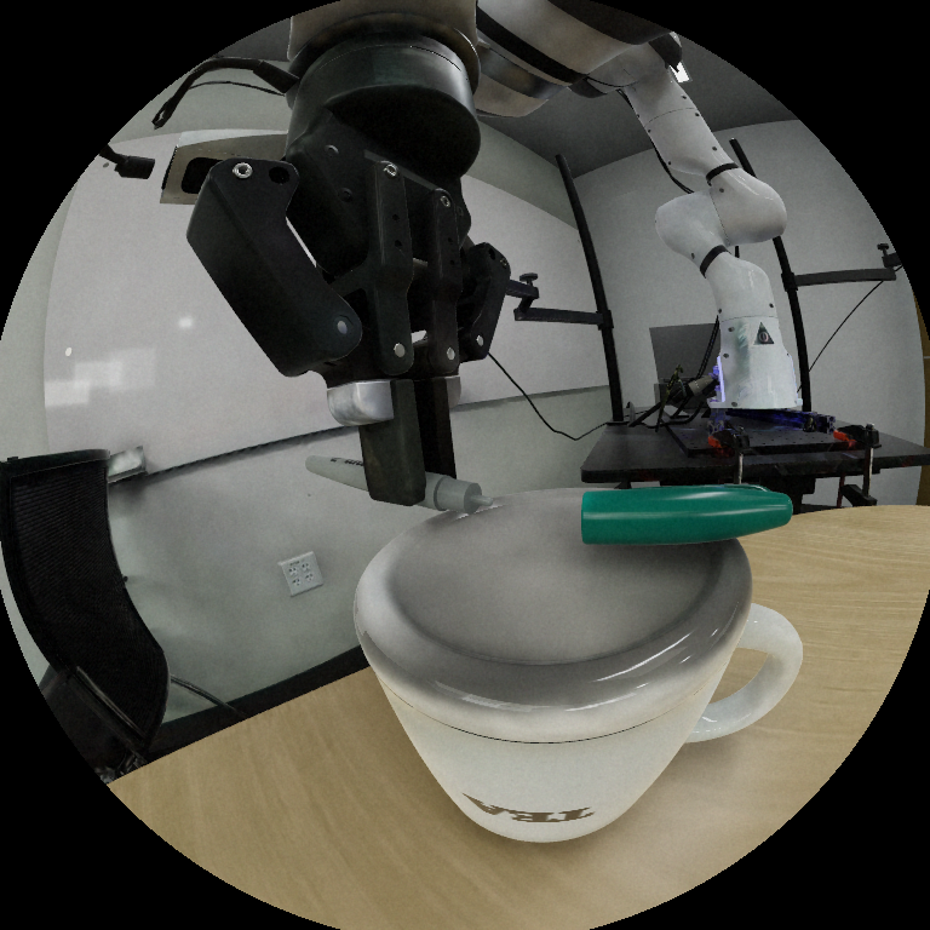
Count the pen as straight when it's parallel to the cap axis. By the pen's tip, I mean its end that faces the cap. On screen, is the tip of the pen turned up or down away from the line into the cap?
down

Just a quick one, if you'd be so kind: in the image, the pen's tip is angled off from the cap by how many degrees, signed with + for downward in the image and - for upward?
+10°

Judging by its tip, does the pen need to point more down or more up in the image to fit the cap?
up

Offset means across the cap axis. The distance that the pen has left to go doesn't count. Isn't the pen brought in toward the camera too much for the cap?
No

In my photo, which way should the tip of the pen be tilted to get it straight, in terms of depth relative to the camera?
Away from the camera

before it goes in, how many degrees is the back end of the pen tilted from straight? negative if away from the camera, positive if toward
-5°

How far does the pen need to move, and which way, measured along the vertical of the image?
4.0 mm toward the bottom
